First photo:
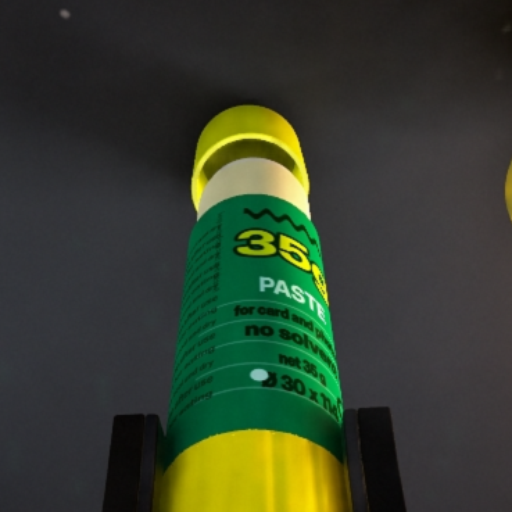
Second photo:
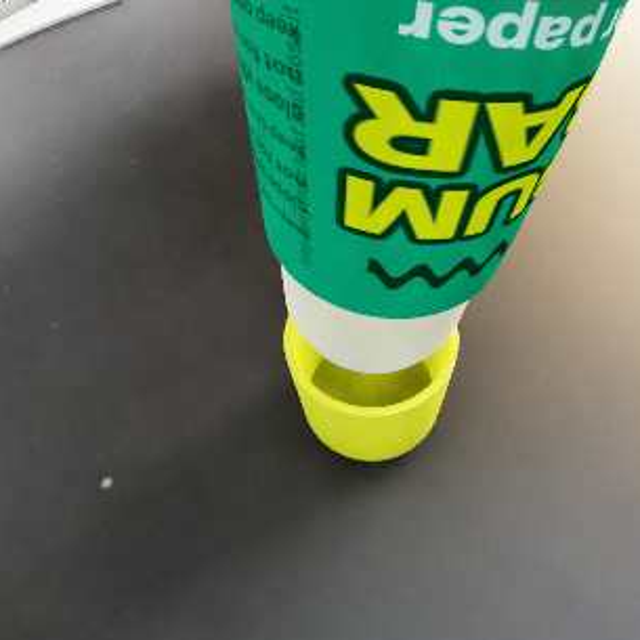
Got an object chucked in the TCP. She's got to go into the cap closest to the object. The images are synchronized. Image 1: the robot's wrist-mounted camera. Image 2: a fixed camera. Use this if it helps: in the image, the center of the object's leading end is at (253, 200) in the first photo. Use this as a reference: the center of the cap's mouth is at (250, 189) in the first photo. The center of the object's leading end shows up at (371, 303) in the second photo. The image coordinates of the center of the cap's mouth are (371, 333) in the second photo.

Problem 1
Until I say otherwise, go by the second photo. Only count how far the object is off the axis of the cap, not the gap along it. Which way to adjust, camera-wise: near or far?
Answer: Near.
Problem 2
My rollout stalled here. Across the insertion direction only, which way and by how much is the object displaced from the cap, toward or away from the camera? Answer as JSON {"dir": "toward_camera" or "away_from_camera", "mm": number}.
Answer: {"dir": "away_from_camera", "mm": 1}
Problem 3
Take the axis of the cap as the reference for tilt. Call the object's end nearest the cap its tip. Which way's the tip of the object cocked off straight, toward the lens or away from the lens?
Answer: Away
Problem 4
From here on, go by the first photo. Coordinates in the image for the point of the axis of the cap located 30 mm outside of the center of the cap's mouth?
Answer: (252, 237)
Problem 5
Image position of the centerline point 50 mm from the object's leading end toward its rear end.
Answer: (254, 323)
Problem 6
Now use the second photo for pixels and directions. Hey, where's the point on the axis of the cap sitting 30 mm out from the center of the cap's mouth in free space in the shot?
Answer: (368, 215)
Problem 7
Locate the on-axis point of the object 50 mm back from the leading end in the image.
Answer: (416, 22)
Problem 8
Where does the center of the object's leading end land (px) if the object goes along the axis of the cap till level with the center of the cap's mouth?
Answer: (371, 330)
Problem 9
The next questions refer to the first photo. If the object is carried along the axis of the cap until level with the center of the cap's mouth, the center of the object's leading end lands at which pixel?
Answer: (252, 188)
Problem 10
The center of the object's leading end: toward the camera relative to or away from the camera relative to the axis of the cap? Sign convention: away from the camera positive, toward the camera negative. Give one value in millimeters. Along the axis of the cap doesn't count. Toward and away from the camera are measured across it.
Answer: 0
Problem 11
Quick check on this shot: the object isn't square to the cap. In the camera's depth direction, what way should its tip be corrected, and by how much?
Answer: Away from the camera, 7°
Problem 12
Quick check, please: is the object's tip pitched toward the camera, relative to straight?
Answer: Yes
